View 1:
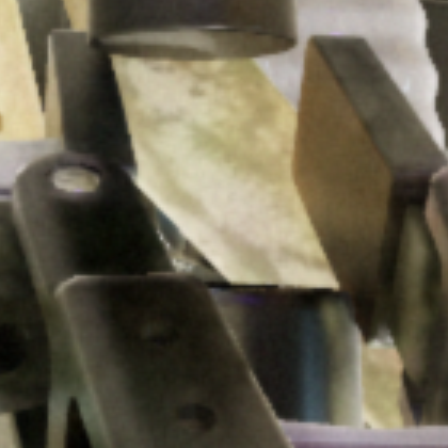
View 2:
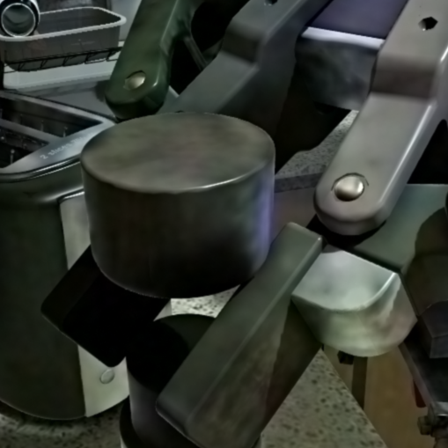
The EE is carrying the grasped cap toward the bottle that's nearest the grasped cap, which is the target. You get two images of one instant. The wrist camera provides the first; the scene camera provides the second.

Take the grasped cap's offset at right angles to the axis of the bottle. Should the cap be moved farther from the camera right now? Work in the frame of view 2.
Yes

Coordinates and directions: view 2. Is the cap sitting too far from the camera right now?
No

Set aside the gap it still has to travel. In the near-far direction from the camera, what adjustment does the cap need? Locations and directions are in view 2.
Move it farther from the camera.
